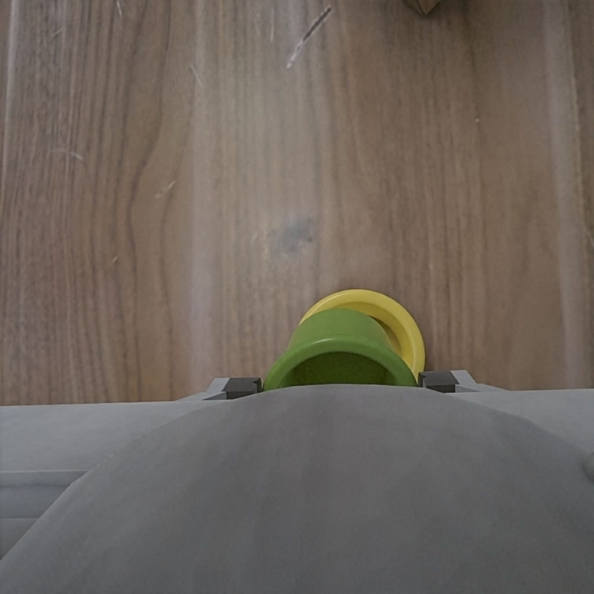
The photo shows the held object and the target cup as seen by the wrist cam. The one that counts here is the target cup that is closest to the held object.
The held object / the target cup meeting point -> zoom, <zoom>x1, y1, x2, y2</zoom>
<zoom>210, 210, 490, 490</zoom>
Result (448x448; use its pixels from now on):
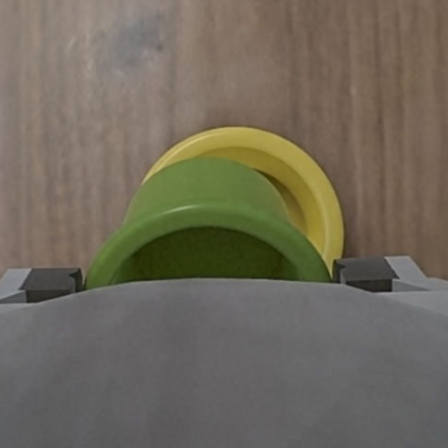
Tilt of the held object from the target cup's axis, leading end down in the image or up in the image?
Up
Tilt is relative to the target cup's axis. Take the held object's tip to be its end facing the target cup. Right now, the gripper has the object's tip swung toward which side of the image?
Left
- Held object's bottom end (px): [207, 232]
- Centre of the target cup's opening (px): [234, 232]
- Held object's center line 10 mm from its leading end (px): [207, 253]
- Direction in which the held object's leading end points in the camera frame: [0.06, -0.38, 0.92]
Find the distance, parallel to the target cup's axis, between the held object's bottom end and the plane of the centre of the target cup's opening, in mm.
Can't tell exactly from nearly end-on: roughly 17 to 42 mm. A side view would help.
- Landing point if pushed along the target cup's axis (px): [211, 234]
